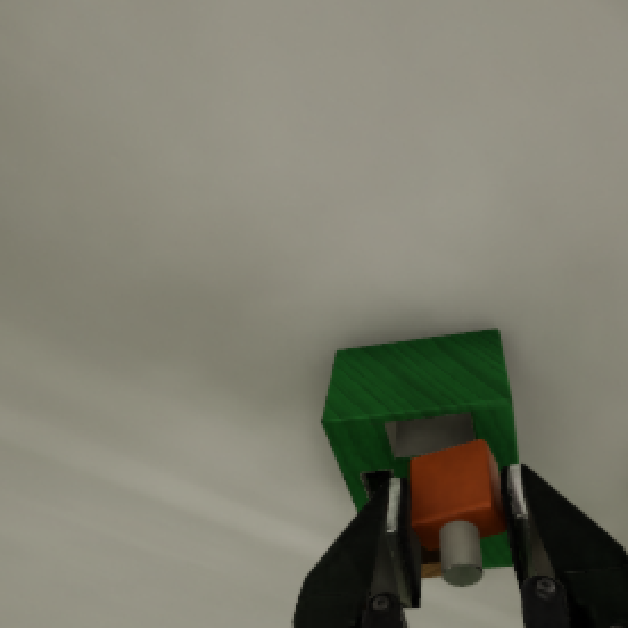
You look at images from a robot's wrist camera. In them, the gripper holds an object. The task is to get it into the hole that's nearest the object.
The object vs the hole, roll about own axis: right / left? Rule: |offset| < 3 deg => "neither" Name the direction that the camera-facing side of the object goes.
left
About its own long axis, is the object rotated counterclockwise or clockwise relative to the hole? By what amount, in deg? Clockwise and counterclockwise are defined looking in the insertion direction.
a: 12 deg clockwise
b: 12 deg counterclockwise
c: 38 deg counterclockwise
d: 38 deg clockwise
b
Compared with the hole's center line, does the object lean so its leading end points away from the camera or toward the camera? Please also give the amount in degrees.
away, 1 deg
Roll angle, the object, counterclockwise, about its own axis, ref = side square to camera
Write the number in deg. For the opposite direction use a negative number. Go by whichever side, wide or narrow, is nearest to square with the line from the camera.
17
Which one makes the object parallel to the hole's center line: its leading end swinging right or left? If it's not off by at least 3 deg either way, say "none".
none
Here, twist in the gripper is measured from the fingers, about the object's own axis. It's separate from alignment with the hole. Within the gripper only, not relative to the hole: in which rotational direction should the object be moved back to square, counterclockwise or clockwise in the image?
Clockwise
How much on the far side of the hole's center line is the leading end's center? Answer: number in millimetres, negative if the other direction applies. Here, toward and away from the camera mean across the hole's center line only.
3.1
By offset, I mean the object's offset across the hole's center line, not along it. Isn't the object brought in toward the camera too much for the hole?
No
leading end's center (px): (452, 459)
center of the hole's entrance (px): (431, 437)
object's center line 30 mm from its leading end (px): (460, 553)
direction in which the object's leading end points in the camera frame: [-0.01, -0.56, 0.83]
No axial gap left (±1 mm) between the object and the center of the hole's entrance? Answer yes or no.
no
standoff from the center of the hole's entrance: 5.7 mm
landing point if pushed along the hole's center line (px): (451, 444)
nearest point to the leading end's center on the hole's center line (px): (431, 452)
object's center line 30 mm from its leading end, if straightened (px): (457, 554)
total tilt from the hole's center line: 2 deg
